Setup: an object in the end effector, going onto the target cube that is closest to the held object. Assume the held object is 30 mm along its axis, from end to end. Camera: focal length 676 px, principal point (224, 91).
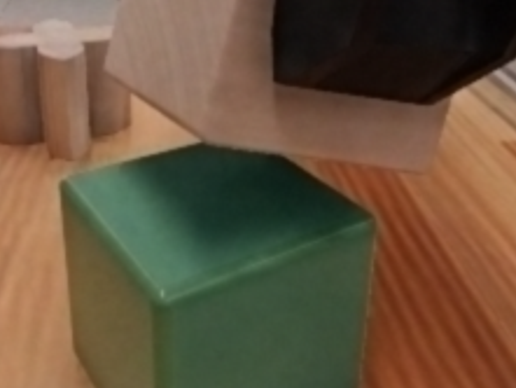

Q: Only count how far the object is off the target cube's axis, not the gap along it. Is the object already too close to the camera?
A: No

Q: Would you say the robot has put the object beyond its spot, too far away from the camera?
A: Yes

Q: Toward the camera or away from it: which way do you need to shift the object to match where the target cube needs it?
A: Toward

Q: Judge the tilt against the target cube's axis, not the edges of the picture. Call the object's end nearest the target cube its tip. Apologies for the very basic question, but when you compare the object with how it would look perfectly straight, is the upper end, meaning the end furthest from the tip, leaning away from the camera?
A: Yes

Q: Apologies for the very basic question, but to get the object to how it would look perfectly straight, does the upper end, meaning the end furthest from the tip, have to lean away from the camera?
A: No

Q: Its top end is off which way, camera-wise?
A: Away from the camera.

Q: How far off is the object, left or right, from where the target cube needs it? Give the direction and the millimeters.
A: 4.9 mm right

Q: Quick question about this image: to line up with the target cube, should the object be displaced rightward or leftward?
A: It should be displaced leftward.

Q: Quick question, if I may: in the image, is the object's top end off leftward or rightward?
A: It is off 14° rightward.

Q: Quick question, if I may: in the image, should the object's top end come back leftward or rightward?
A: It should come back 14° leftward.
